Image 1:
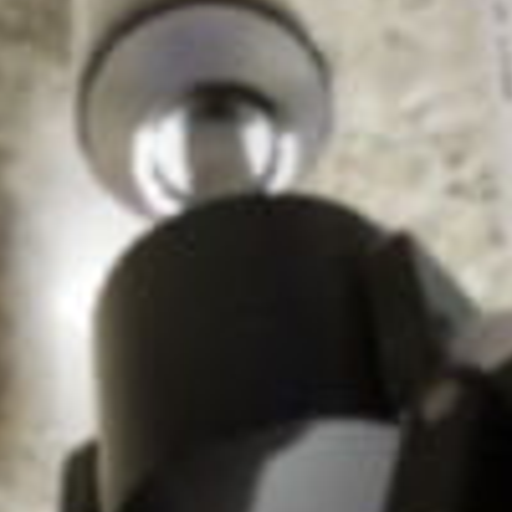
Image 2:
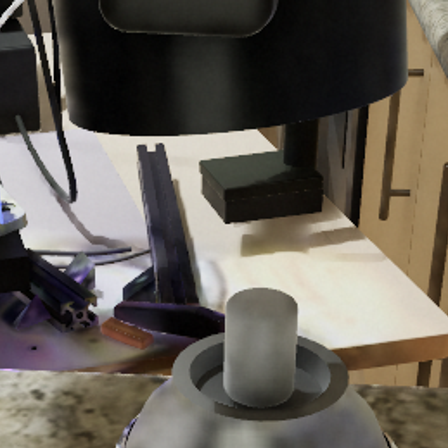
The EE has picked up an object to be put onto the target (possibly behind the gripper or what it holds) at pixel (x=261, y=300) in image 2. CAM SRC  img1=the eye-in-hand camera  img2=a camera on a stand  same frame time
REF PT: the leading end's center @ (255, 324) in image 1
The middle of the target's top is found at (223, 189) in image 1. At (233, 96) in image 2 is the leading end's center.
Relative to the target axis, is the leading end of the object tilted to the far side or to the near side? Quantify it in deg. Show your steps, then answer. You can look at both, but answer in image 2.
Leading end at (233, 96)
10 mm back along its center line: (228, 29)
If it were straight, that would be at (234, 30)
The difference has a component of 1.8 px to the far side
At about 1.65 px/mm, that's 1.8 / 1.65 = 1.1 mm
Its tail end leans asin(1.1 / 10) = 6° that way, so its leading end points to the near side
Answer: near side, 6°
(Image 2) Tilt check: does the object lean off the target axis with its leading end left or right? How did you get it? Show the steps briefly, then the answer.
Leading end at (233, 96)
10 mm back along its center line: (228, 29)
If it were straight, that would be at (234, 30)
The difference has a component of 6.6 px left
At about 6.74 px/mm, that's 6.6 / 6.74 = 1.0 mm
Its tail end leans asin(1.0 / 10) = 6° that way, so its leading end points right
Answer: right
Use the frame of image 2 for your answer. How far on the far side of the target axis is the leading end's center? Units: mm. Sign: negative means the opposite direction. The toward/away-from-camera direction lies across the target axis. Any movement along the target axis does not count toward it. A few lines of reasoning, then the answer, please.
Image 2: leading end at (233, 96), target at (261, 300)
Image 1: leading end at (255, 324), target at (223, 189)
Let g be the gap along the axis, d the offset away from image 2's camera, and s the offset to the right in image 2
s ≈ -5.5 mm
In image 2 it looks 31.6 mm out along the axis: 0.88 g + 0.47 d + 0.01 s = 31.6
In image 1 it looks 0.0 mm across the axis (right is positive): -0.81 d - 0.59 s = 0.0
Solving: g = 33.8 mm, d = 4.0 mm
Answer: 4.0
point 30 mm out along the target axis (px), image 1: (244, 276)
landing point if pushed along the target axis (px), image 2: (229, 288)
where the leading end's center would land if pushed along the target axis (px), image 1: (231, 223)
